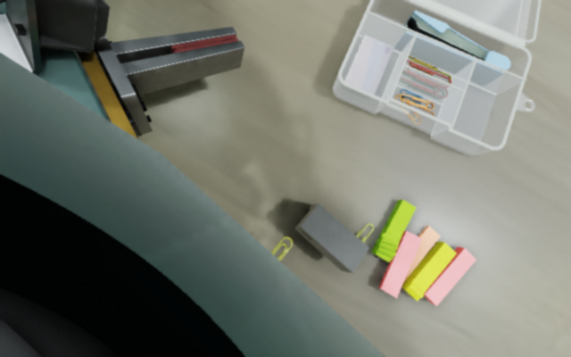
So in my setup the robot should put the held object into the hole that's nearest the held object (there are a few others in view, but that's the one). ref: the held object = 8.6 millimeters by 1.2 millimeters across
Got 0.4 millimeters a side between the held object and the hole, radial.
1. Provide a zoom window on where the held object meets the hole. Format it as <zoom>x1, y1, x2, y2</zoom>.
<zoom>240, 190, 340, 290</zoom>
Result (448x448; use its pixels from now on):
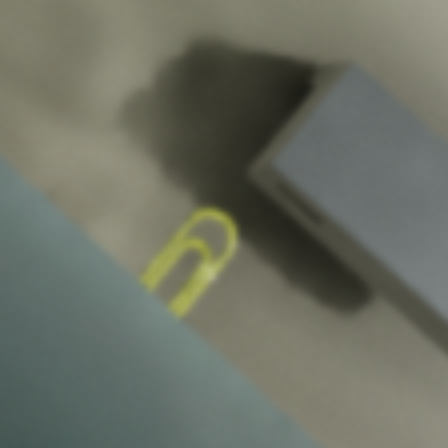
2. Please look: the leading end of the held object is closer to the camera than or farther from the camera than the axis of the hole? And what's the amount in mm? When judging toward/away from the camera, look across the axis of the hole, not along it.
Can't tell exactly from this view: probably between 2.0 mm closer and 10.0 mm farther. A closer look or another angle would help.
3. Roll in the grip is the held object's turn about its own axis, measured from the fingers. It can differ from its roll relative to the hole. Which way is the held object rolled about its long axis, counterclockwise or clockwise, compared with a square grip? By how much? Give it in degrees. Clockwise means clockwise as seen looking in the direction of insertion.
Can't tell exactly from this view: probably between 17.0° clockwise and 17.0° counterclockwise. A closer look or another angle would help.
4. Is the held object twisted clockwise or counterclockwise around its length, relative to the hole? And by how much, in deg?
Can't tell exactly from this view: probably between 21.0° clockwise and 12.0° counterclockwise. A closer look or another angle would help.
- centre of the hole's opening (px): (299, 204)
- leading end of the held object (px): (227, 215)
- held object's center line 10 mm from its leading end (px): (184, 266)
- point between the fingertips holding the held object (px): (99, 362)
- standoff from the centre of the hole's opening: 8.4 mm
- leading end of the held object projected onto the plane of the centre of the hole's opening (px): (260, 173)
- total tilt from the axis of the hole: 6.1°
